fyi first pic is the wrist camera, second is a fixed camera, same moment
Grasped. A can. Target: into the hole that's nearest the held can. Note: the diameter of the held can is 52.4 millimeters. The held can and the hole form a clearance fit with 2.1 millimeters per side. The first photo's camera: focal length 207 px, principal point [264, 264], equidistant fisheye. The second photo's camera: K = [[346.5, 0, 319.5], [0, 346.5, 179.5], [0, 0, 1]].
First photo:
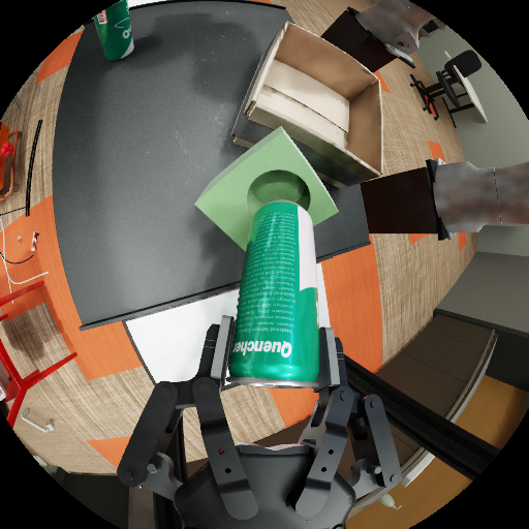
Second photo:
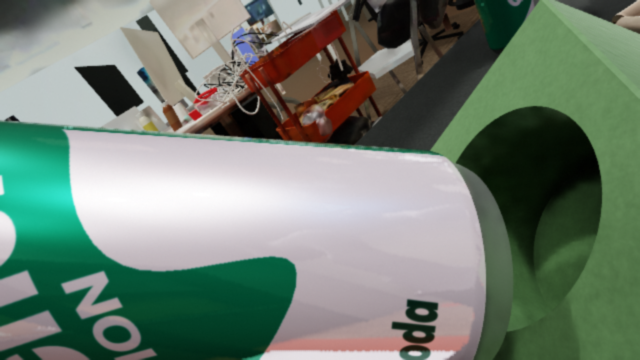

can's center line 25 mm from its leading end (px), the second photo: [347, 259]
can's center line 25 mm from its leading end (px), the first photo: [281, 241]
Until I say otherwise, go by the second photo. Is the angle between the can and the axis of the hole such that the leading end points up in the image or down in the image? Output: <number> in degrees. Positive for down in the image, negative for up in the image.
-12
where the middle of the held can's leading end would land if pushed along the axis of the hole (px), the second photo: [490, 272]
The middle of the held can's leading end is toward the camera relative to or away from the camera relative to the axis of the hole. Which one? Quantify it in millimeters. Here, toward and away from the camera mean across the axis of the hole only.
4.0 mm toward
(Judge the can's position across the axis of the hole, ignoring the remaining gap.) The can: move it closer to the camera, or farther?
Farther
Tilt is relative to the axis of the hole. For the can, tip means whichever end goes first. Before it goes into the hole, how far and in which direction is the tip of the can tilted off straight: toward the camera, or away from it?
2° toward the camera
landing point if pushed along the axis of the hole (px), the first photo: [281, 214]
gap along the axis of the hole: 11.2 mm
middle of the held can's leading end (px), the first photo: [282, 220]
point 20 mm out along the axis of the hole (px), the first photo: [279, 210]
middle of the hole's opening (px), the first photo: [278, 200]
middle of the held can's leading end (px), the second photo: [450, 262]
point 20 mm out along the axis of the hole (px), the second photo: [423, 194]
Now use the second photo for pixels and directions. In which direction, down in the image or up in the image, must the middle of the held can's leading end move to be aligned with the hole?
up
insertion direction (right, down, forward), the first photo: [0.04, -0.68, 0.73]
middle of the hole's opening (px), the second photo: [493, 213]
